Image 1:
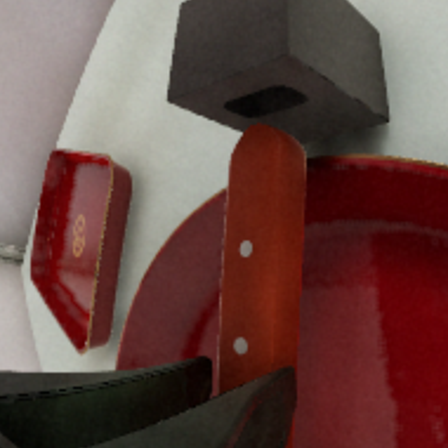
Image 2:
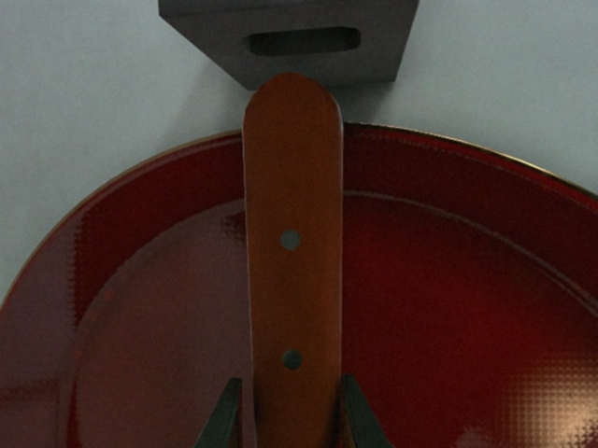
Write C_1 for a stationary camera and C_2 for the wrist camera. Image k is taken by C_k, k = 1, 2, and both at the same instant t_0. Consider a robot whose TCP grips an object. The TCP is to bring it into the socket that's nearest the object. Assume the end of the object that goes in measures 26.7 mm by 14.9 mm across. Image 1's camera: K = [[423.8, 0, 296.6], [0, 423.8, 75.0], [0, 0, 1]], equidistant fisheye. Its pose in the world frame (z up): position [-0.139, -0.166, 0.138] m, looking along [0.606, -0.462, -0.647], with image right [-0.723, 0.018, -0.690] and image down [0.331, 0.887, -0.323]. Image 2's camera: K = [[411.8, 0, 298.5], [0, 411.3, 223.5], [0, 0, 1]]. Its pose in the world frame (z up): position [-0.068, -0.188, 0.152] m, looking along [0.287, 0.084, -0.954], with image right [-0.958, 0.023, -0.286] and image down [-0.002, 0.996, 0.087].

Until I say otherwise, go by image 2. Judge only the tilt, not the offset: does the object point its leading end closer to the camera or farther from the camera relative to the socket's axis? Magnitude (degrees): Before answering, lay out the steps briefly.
If it were straight, the object would be seen about 76° from end-on
It's seen about 71° from end-on
Its back end leans 76 - 71 = 5° closer to the camera, so its leading end points farther from the camera
Answer: Farther, 5°
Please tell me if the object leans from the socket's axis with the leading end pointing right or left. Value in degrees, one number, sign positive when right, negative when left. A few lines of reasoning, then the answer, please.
Leading end at [292, 81]
50 mm back along its center line: [295, 265]
If it were straight, that would be at [296, 263]
The difference has a component of 1.3 px left
At about 3.61 px/mm, that's 1.3 / 3.61 = 0.4 mm
Its back end leans asin(0.4 / 50) = 0° that way
Answer: 0
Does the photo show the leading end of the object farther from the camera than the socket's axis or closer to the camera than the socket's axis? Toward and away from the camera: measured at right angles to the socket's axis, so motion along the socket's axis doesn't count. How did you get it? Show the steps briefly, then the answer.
Image 2: leading end at [292, 81], socket at [302, 43]
Image 1: leading end at [268, 131], socket at [264, 103]
Let g be the gap along the axis, d the offset away from image 2's camera, and s the offset to the right in image 2
s ≈ -2.8 mm
In image 2 it looks 9.6 mm out along the axis: 0.95 g + 0.32 d = 9.6
In image 1 it looks 1.6 mm across the axis (right is positive): 0.52 d + 0.85 s = 1.6
Solving: g = 7.5 mm, d = 7.7 mm
Answer: Farther
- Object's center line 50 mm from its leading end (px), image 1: [260, 274]
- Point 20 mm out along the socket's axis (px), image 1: [263, 158]
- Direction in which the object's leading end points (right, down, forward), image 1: [0.03, -0.85, 0.53]
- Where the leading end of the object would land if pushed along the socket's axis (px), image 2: [291, 53]
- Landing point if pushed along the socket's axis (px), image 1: [269, 112]
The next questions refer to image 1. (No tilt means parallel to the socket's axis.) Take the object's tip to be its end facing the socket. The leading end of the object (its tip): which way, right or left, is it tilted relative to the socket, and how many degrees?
Right, 3°
